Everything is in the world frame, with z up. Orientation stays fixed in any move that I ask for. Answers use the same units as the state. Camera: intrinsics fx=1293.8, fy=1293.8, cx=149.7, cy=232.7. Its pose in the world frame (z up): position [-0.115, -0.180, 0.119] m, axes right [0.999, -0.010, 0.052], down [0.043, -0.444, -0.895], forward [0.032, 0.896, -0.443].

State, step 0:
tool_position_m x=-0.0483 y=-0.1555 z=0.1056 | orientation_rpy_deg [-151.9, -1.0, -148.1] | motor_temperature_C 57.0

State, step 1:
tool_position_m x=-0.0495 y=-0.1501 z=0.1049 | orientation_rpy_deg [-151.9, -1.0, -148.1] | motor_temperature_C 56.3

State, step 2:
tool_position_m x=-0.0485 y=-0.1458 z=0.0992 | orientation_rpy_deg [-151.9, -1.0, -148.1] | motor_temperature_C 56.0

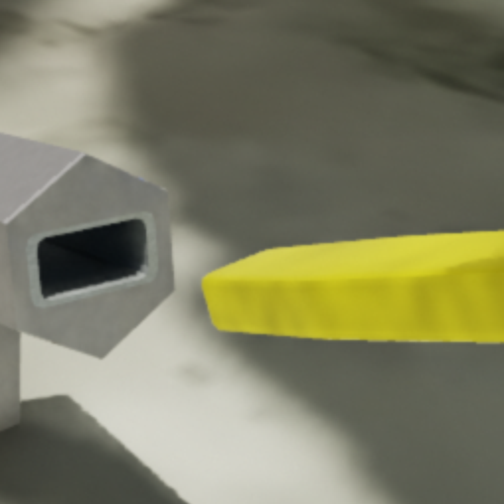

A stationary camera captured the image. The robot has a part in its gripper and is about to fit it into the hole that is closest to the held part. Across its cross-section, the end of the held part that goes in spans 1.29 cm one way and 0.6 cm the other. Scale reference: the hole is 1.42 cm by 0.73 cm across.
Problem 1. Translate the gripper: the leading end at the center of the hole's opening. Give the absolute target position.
x=-0.0638 y=-0.1312 z=0.0944
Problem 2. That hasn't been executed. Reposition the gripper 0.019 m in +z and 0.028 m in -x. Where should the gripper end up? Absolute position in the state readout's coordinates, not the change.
x=-0.0765 y=-0.1458 z=0.1182
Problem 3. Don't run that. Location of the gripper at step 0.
x=-0.0483 y=-0.1555 z=0.1056
